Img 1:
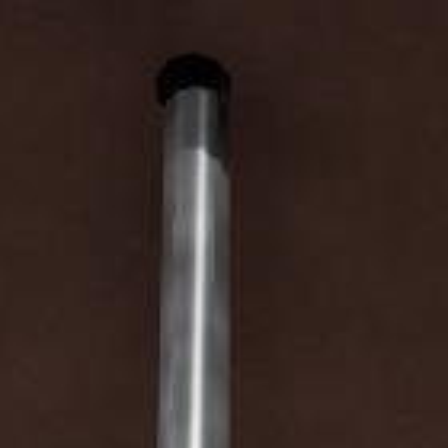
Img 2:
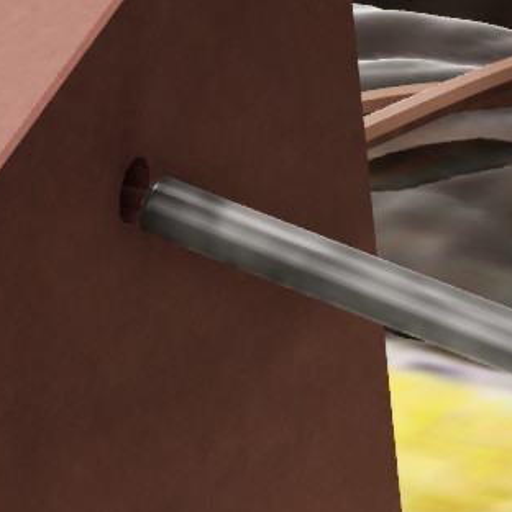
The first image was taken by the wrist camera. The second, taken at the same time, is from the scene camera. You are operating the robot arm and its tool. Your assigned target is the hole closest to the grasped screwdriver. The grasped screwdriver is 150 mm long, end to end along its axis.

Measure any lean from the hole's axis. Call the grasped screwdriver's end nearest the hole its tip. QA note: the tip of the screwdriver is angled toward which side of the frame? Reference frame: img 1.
Left

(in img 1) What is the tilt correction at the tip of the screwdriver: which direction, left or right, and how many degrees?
Right, 3°

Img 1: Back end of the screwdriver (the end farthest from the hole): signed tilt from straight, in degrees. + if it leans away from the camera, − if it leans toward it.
11°

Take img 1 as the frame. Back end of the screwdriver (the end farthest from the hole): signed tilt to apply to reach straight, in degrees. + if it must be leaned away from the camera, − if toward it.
-11°

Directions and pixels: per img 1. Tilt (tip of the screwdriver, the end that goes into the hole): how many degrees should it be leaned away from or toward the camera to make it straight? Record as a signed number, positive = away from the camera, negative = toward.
11°

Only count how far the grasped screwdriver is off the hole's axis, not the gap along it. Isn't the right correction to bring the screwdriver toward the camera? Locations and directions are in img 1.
Yes

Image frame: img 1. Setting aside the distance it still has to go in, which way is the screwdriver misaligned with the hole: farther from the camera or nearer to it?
Farther

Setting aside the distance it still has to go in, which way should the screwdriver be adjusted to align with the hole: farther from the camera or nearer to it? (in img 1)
Nearer
